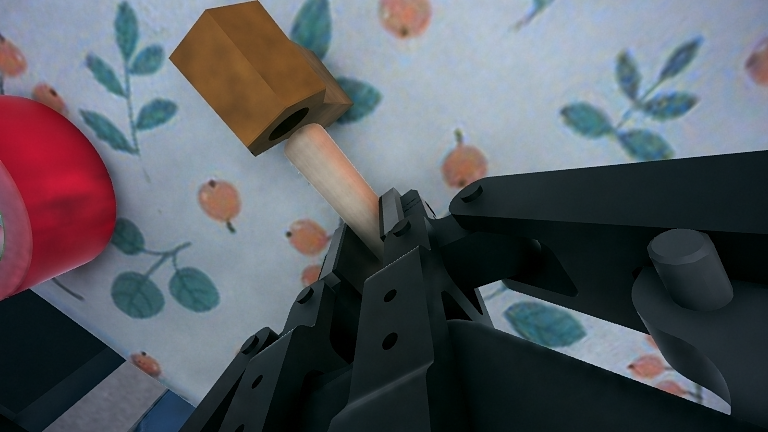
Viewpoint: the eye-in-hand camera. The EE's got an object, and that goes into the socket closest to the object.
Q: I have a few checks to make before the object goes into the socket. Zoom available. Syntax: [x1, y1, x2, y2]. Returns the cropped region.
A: [210, 70, 400, 260]
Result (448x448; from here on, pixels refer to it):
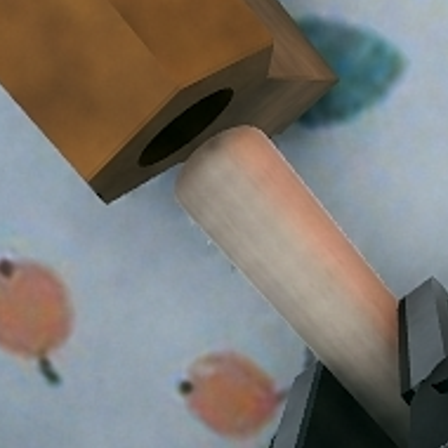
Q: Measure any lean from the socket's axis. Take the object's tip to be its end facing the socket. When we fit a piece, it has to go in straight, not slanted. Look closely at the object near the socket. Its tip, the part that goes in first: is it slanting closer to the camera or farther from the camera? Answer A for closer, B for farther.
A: A
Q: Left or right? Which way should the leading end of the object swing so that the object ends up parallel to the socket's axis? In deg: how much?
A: Right, 1°
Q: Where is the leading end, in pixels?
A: (201, 145)
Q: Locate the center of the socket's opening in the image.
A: (186, 128)
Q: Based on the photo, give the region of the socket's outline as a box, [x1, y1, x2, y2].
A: [137, 88, 233, 166]
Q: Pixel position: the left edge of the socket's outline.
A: (139, 166)
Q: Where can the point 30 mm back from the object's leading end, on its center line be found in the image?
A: (337, 303)
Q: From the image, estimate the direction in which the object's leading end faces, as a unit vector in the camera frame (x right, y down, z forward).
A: [-0.61, -0.73, -0.30]
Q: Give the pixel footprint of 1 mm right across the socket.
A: 7.2
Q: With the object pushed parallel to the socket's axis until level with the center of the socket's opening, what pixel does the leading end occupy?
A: (188, 130)
